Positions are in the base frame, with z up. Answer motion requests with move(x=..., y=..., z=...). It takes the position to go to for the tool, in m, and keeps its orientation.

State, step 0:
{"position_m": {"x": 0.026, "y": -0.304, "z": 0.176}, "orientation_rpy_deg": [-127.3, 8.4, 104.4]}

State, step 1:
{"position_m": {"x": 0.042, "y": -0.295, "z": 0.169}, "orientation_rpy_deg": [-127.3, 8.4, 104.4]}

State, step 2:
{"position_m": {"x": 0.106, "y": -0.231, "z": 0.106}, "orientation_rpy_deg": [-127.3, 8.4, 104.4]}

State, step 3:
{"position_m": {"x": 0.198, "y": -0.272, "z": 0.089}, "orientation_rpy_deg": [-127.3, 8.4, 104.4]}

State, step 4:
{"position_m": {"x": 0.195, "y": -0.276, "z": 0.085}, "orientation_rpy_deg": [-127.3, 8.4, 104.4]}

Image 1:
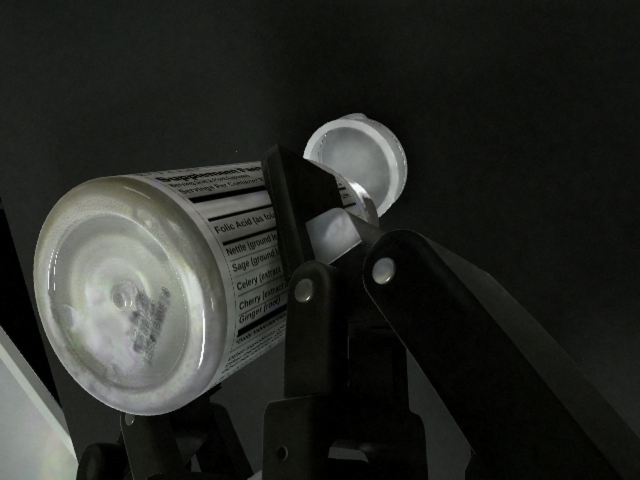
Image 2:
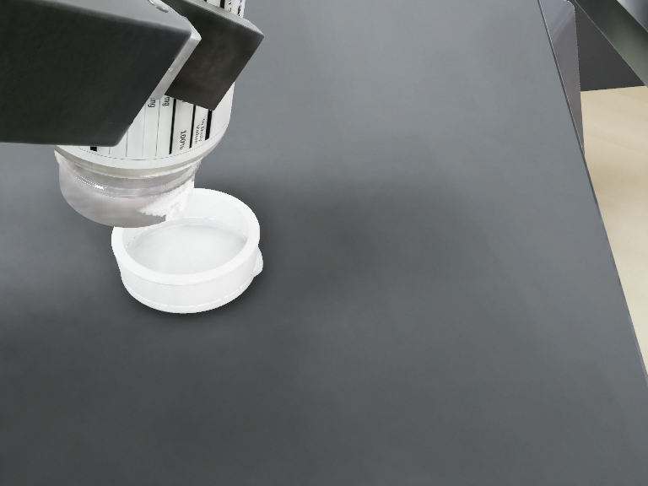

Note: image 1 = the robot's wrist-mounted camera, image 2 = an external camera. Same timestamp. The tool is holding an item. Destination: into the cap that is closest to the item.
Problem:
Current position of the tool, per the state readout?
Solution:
{"x": 0.195, "y": -0.276, "z": 0.085}

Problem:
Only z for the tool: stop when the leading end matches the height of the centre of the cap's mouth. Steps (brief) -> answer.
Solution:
Now at {"x": 0.195, "y": -0.276, "z": 0.085}
Move by {"x": 0.000, "y": 0.000, "z": -0.020}
x: 0.195 + 0.000 = 0.195
y: -0.276 + 0.000 = -0.276
z: 0.085 - 0.020 = 0.065
=> move(x=0.195, y=-0.276, z=0.065)

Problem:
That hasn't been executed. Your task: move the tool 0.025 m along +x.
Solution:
move(x=0.220, y=-0.276, z=0.085)

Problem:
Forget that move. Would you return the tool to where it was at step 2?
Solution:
move(x=0.106, y=-0.231, z=0.106)
